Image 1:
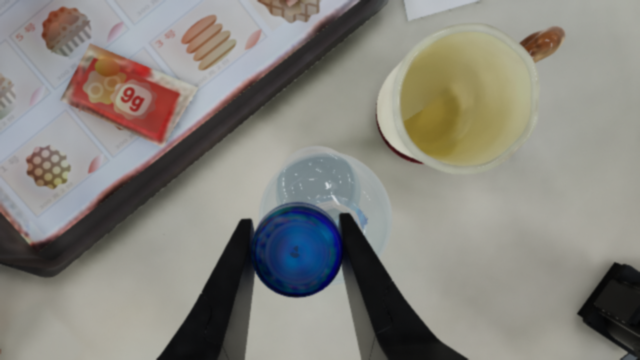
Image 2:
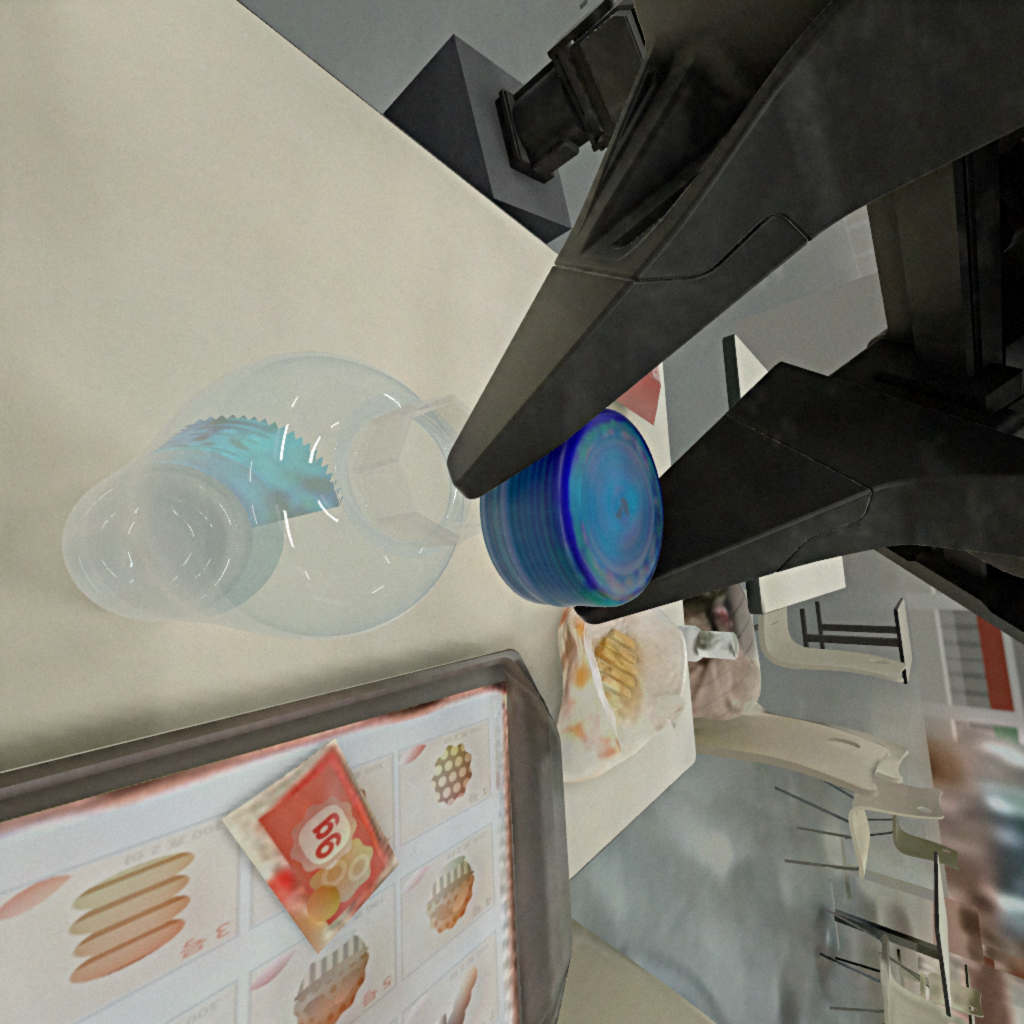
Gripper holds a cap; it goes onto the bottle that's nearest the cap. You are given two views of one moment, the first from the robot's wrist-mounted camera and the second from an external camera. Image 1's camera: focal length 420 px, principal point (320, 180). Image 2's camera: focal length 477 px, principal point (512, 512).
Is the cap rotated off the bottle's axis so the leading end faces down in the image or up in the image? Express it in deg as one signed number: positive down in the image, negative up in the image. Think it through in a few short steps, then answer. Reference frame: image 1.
Leading end at (297, 244)
10 mm back along its center line: (297, 249)
If it were straight, that would be at (297, 251)
The difference has a component of 1.8 px up in the image
At about 2.78 px/mm, that's 1.8 / 2.78 = 0.6 mm
Its rear end leans asin(0.6 / 10) = 3° that way, so its leading end points down in the image
Answer: 3
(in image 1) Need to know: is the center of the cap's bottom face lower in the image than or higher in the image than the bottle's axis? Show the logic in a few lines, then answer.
Leading end at (297, 244), bottle at (331, 237)
Gap along the axis ≈ 11.8 mm
Pushed straight on, it lands at (297, 236)
Its miss has a component of 1.5 px up in the image
Scale that way ≈ 2.43 px/mm
Offset = 1.5 / 2.43 = 0.6 mm
Answer: Higher
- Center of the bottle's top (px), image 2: (455, 468)
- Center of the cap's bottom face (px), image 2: (544, 512)
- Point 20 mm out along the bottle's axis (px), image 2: (543, 445)
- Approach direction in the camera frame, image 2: [-0.75, 0.12, 0.65]
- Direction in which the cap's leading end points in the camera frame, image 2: [-0.72, 0.08, 0.69]
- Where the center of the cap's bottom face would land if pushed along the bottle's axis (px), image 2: (496, 519)
